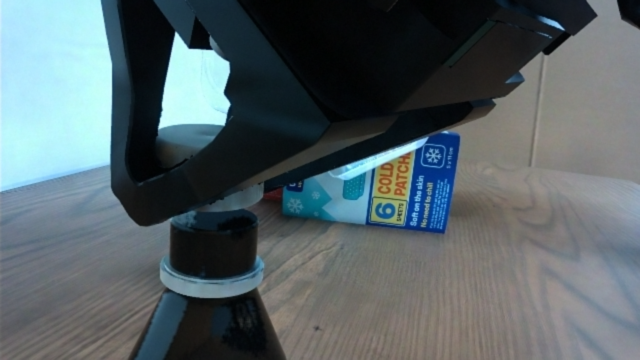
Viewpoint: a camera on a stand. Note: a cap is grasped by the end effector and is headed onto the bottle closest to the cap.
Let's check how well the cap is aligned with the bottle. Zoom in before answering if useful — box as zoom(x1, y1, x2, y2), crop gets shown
zoom(140, 130, 320, 310)
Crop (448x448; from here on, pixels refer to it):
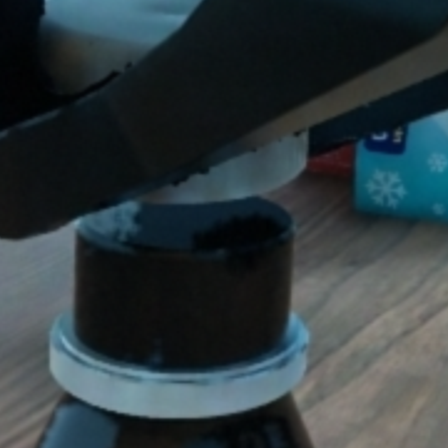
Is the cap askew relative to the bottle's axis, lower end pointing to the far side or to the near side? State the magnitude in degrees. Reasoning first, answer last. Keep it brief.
If it were straight, the cap would be seen about 75° from end-on
It's seen about 70° from end-on
Its back end leans 75 - 70 = 5° to the near side, so its lower end points to the far side
Final answer: 5° to the far side
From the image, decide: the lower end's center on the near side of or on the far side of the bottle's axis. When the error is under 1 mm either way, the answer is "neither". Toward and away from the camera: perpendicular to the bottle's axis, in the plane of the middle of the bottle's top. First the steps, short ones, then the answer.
Lower end at (167, 151), bottle at (188, 215)
Gap along the axis ≈ 9.1 mm
Pushed straight on, it lands at (164, 229)
Its miss has a component of 15.4 px to the near side
Scale that way ≈ 2.74 px/mm
Offset = 15.4 / 2.74 = 5.6 mm
Final answer: near side
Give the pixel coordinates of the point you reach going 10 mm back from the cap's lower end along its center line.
(171, 63)
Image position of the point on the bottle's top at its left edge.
(75, 211)
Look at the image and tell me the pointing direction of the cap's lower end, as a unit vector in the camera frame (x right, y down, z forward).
[-0.11, 0.94, 0.31]
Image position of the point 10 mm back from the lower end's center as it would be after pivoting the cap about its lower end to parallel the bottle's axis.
(172, 61)
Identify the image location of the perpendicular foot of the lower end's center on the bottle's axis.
(192, 139)
